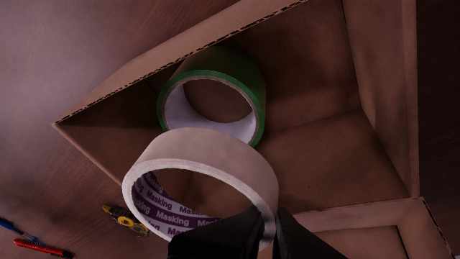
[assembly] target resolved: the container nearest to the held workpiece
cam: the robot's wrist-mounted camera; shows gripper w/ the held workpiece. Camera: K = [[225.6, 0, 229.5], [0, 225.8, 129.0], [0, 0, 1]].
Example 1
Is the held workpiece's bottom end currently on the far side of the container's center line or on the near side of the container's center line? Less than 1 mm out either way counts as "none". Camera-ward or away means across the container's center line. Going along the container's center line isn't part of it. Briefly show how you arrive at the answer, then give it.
Leading end at (208, 182), container at (230, 159)
Gap along the axis ≈ 4.5 mm
Pushed straight in, it lands at (210, 177)
Its miss has a component of 22.4 px to the far side
Scale that way ≈ 1.03 px/mm
Offset = 22.4 / 1.03 = 21.7 mm
=> Far side

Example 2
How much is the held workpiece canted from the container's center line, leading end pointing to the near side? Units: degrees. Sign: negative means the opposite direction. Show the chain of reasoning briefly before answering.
If it were straight, the held workpiece would be seen about 53° from end-on
It's seen about 53° from end-on
Its back end leans 53 - 53 = 0°
=> 0

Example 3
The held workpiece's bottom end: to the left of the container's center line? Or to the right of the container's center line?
Left

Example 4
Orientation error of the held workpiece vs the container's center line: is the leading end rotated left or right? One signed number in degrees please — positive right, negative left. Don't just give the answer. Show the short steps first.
Leading end at (208, 182)
20 mm back along its center line: (198, 209)
If it were straight, that would be at (201, 210)
The difference has a component of 2.8 px left
At about 1.7 px/mm, that's 2.8 / 1.7 = 1.6 mm
Its back end leans asin(1.6 / 20) = 5° that way, so its leading end points right
=> 5

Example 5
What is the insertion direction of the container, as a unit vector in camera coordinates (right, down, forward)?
[0.15, -0.62, 0.77]

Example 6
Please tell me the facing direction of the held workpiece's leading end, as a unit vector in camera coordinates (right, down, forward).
[0.22, -0.59, 0.78]

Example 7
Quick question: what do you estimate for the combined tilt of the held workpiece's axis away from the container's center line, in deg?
5°
